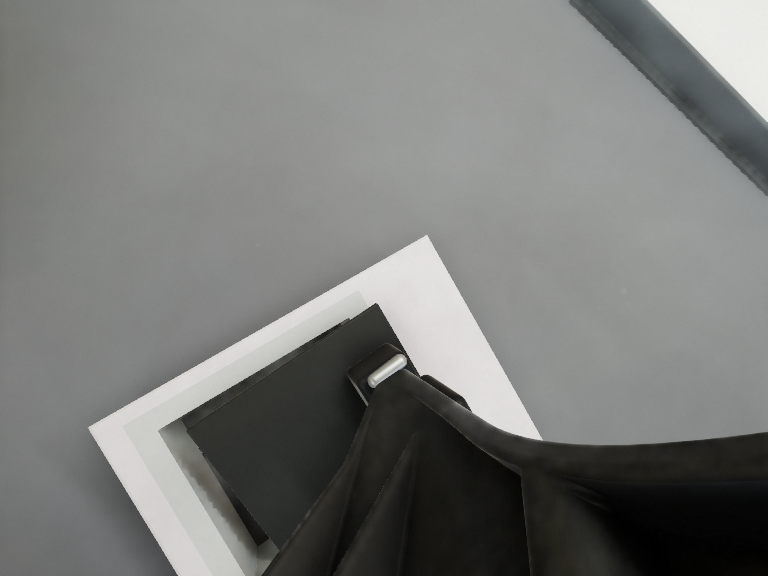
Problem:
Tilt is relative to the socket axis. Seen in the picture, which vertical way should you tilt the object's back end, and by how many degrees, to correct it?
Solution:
Up, 10°

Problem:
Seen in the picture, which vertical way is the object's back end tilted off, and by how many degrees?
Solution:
Down, 10°

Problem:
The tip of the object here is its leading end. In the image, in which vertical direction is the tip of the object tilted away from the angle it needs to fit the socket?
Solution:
Up

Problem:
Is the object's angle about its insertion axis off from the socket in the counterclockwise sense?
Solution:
Yes.

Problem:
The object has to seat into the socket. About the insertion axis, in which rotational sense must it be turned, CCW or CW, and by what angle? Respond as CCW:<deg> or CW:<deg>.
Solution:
CW:3

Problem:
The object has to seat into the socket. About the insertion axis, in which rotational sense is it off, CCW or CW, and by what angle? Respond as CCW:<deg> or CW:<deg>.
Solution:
CCW:3

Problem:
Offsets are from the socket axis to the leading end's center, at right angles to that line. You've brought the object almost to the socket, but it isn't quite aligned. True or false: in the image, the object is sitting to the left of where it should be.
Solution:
False

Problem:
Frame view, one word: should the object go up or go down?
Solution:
down

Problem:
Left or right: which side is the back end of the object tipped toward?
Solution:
Right

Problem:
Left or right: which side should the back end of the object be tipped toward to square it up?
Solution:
Left
